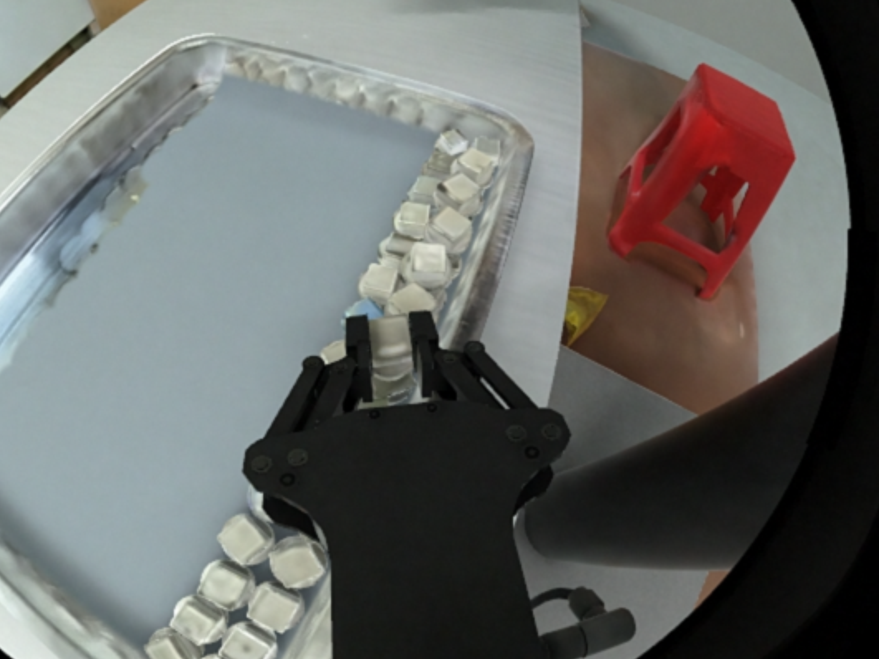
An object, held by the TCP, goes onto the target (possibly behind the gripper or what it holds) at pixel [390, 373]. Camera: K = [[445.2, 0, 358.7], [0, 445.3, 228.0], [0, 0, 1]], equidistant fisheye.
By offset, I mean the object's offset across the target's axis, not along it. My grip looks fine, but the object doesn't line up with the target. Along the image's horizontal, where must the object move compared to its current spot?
To the right of it.
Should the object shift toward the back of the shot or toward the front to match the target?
Toward the back
